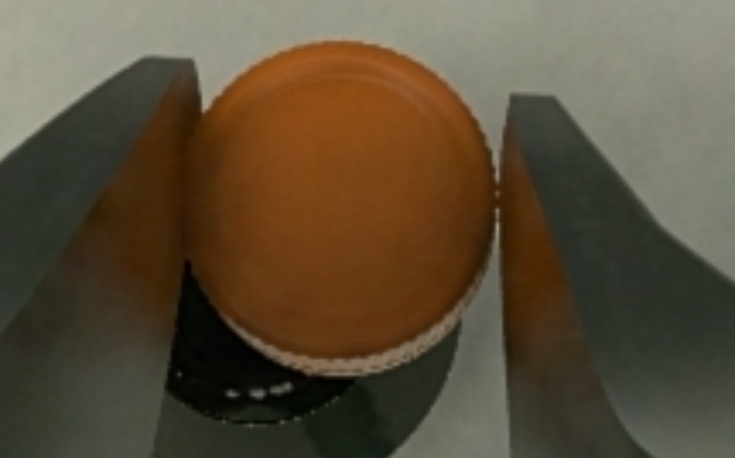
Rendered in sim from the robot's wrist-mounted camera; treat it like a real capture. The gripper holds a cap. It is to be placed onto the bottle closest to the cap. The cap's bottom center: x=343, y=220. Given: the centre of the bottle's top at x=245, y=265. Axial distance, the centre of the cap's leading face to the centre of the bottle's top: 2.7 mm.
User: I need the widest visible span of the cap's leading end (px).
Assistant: 303 px
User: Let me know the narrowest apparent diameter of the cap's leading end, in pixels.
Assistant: 298 px
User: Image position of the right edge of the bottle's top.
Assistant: x=369, y=265
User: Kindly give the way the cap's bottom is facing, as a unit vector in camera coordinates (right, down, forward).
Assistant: [0.01, 0.30, 0.95]
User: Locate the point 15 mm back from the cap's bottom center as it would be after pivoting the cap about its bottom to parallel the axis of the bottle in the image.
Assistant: x=338, y=196
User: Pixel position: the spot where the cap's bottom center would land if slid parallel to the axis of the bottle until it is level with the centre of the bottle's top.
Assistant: x=343, y=223
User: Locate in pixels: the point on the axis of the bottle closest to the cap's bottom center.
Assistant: x=243, y=262
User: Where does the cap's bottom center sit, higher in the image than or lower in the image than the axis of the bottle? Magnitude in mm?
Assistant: higher, 4 mm
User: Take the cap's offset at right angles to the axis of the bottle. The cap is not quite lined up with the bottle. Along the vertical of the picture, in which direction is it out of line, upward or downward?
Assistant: Upward
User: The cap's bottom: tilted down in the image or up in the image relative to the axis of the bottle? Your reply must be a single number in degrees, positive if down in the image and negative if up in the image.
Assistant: 0.1
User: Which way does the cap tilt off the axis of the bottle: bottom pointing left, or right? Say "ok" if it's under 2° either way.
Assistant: ok
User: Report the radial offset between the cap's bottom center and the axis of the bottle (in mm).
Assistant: 10 mm
